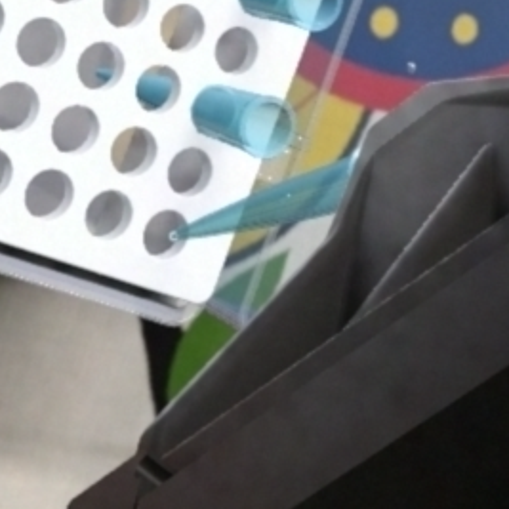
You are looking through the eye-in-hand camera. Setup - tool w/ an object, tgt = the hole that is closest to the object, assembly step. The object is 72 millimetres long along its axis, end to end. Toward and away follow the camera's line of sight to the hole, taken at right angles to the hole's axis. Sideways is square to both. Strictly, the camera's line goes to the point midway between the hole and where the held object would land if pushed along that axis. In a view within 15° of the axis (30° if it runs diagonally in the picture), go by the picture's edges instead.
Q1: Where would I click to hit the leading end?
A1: [174, 236]
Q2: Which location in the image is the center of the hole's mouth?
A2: [166, 235]
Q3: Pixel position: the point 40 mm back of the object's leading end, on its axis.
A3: [321, 192]
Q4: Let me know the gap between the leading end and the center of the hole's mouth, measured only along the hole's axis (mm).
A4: 2.9 mm
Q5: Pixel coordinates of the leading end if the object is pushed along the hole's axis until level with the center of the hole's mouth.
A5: [166, 232]
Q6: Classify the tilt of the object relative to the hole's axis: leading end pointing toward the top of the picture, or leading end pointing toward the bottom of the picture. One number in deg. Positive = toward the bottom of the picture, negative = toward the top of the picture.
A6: 20
